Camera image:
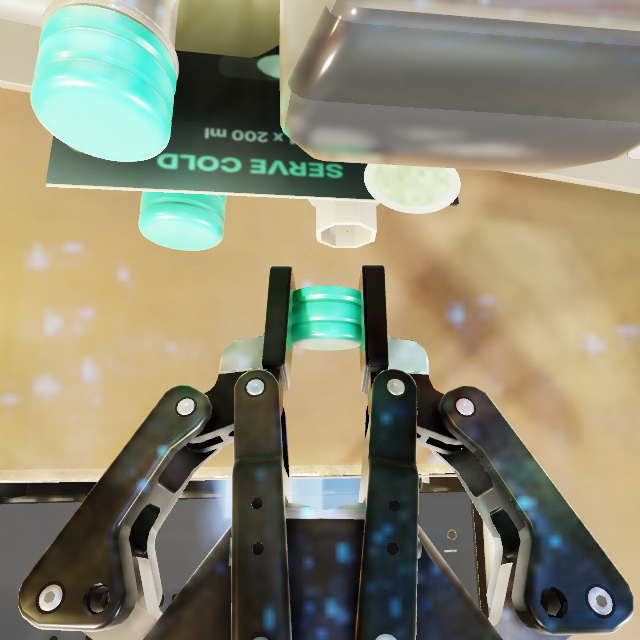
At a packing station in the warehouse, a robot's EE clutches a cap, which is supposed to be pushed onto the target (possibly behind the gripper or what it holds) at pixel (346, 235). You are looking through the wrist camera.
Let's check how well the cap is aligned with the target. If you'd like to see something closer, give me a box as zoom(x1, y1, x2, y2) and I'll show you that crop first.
zoom(250, 210, 460, 420)
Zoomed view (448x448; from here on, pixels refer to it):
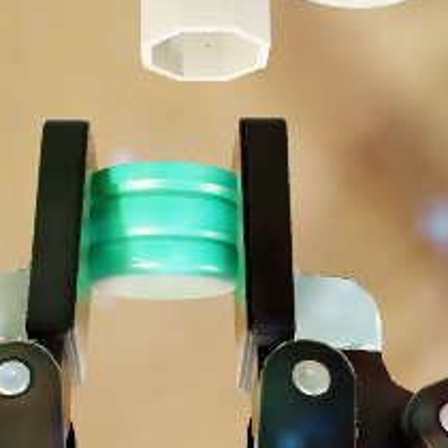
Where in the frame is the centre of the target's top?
(204, 55)
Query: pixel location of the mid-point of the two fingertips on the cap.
(163, 156)
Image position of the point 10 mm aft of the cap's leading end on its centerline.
(163, 245)
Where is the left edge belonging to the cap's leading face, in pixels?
(83, 184)
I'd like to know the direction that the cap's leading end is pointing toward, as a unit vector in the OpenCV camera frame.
[0.01, -0.97, 0.24]
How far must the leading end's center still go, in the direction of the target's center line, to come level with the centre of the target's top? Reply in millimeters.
16.6 mm
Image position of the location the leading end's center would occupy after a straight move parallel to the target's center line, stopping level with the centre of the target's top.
(163, 87)
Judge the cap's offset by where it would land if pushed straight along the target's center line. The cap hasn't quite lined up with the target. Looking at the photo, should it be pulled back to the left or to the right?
It should be pulled back to the right.
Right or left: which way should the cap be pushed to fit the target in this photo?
It should be pushed to the right.
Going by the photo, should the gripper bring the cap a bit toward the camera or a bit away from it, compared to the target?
A bit toward the camera, 12.1 mm.
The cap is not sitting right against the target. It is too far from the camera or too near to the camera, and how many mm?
Too far from the camera, by 12.1 mm.
